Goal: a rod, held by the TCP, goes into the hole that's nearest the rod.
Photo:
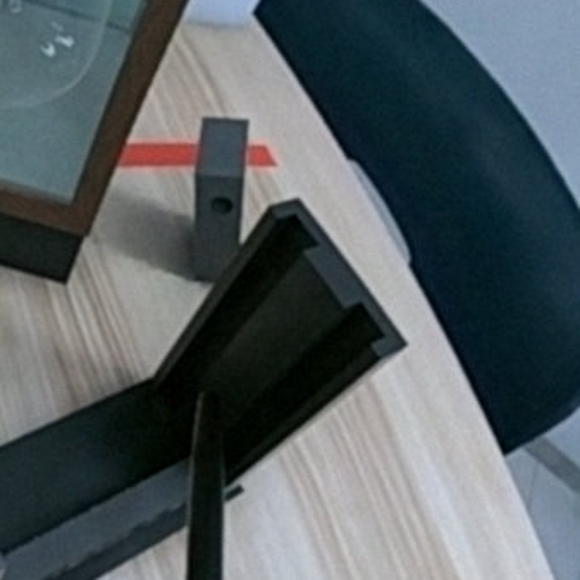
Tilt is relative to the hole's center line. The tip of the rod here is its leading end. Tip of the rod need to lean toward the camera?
Yes

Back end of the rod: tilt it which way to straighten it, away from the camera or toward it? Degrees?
Away from the camera, 14°

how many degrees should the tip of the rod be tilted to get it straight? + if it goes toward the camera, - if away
+14°

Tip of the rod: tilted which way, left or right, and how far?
3° to the left

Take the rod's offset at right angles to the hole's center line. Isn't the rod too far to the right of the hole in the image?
Yes

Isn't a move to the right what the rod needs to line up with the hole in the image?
No

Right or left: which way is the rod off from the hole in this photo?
It's off to the right.

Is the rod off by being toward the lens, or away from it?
Toward the lens, 6.1 mm.

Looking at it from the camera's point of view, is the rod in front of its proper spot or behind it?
front
